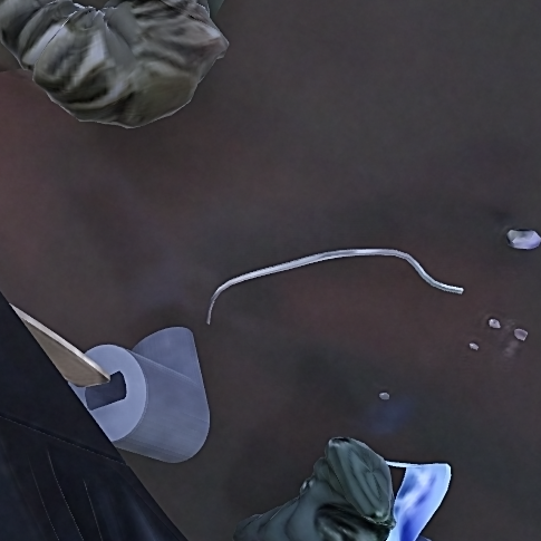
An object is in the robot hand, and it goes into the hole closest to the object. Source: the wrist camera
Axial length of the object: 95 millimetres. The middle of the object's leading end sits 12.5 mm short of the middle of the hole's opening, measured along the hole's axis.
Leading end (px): (99, 382)
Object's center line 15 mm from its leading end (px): (49, 351)
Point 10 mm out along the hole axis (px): (77, 381)
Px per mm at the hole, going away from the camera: 4.8
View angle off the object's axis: 36.8 degrees
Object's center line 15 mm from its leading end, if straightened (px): (52, 364)
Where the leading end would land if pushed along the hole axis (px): (133, 395)

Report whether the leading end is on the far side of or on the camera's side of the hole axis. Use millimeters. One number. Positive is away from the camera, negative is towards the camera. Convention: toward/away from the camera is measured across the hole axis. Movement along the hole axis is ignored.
-6

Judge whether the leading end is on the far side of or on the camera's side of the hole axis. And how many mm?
Camera's side, 6 mm

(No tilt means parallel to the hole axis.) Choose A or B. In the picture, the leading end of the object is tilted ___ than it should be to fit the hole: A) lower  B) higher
A

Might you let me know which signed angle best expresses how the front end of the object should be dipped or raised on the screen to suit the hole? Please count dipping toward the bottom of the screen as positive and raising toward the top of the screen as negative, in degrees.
-6.8°

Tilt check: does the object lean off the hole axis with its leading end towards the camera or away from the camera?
Towards
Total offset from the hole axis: 6 mm
